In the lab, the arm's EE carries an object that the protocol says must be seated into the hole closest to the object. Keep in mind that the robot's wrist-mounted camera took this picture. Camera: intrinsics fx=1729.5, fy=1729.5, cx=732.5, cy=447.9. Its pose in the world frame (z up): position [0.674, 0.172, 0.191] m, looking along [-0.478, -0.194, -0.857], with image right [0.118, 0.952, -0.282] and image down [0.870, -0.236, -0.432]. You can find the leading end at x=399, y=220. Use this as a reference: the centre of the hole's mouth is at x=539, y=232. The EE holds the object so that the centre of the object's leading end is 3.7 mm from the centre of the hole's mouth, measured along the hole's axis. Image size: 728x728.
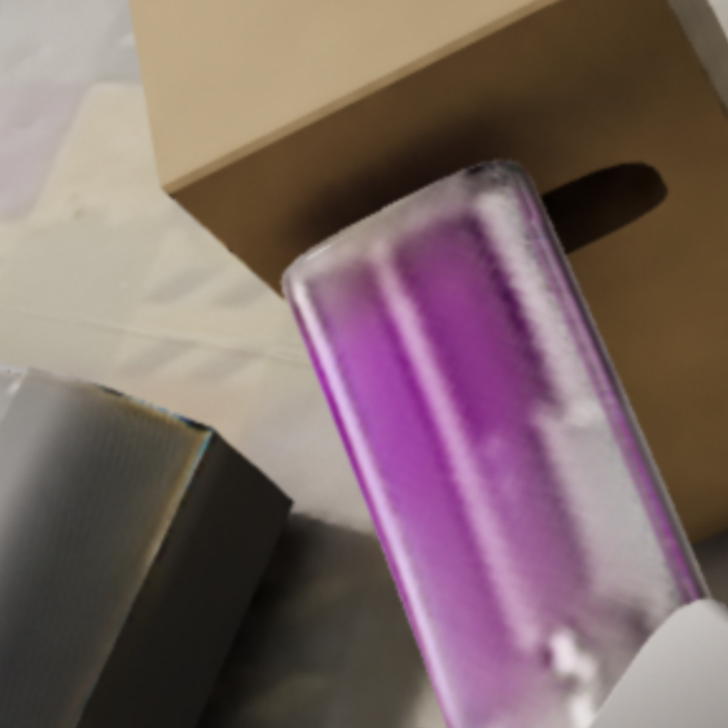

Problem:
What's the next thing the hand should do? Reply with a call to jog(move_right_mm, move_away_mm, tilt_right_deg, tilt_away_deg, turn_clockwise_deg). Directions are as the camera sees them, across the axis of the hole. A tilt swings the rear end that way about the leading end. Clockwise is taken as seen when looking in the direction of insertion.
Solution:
jog(11.5, 11.0, -5, -13, 0)
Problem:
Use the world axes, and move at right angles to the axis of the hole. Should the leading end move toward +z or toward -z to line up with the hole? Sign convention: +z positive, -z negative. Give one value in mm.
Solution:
-13.4
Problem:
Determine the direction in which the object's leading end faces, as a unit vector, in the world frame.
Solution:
[-0.95, -0.21, 0.24]
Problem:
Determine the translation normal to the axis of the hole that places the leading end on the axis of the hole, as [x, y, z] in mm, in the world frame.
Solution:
[-1.6, 8.3, -13.4]
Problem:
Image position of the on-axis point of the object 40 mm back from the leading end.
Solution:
x=563, y=652
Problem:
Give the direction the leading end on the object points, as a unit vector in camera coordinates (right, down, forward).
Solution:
[-0.38, -0.88, 0.29]
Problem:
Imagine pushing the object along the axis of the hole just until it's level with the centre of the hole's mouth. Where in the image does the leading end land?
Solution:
x=391, y=188
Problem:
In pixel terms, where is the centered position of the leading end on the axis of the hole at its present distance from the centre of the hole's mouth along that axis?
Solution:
x=549, y=263
